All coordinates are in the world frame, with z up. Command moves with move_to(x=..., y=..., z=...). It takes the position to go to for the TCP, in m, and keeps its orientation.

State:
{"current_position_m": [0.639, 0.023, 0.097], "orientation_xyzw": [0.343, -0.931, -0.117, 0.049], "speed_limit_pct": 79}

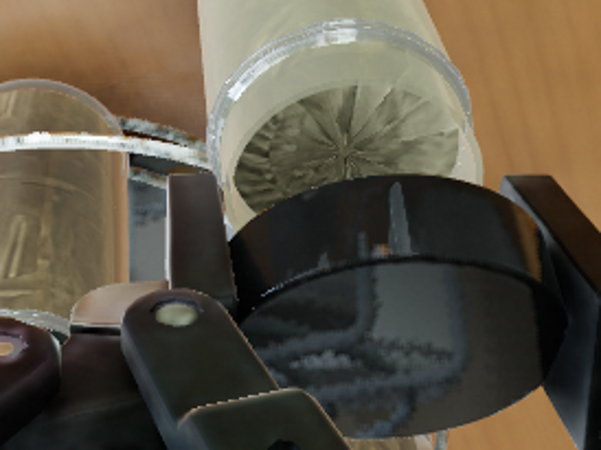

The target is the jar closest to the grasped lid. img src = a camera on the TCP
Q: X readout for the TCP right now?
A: 0.639
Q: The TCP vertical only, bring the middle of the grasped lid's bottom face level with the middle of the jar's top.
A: move_to(x=0.639, y=0.023, z=0.075)
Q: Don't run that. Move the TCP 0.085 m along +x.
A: move_to(x=0.724, y=0.023, z=0.097)
